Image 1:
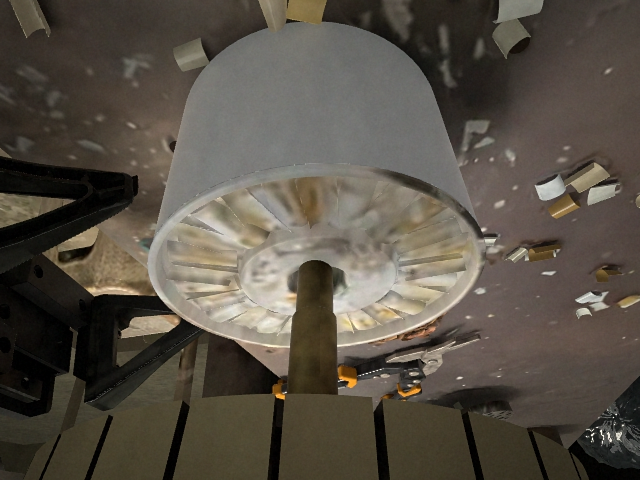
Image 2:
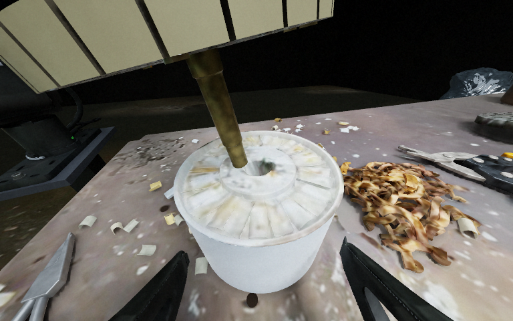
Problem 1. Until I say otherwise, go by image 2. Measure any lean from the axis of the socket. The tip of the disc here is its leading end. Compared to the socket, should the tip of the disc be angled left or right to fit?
Left.

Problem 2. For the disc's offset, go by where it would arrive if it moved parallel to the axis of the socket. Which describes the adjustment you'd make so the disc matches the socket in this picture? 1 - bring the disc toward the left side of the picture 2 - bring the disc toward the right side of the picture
2

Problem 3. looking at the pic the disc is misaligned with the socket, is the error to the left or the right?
to the left

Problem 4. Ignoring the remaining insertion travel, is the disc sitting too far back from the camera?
Yes.

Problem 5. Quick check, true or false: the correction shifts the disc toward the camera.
True

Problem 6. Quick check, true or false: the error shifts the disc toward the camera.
False
